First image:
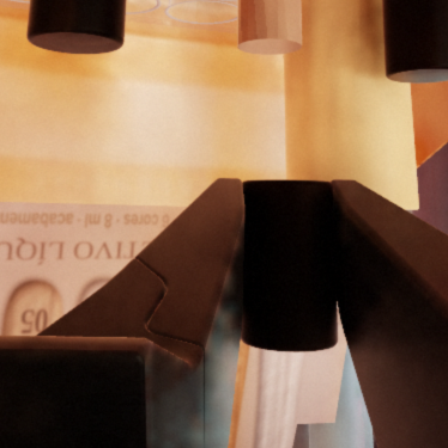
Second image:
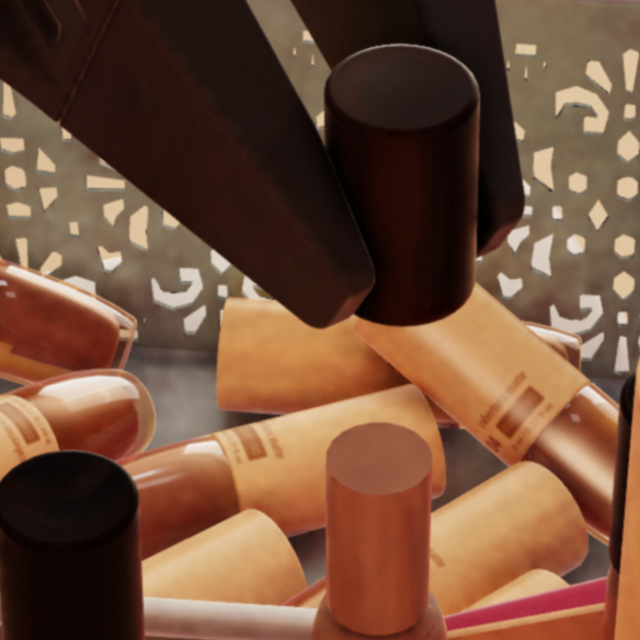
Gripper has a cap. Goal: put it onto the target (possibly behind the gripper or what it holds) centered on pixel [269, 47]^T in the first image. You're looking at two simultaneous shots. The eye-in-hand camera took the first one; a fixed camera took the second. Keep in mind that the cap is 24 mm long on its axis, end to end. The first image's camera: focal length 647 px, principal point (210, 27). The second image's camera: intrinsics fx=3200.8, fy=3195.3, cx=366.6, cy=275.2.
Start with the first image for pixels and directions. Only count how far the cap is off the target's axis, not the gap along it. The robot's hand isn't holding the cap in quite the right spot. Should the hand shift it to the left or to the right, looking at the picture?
It should shift it to the left.

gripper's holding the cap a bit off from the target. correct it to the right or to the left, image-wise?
to the left

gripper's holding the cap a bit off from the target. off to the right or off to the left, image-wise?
to the right
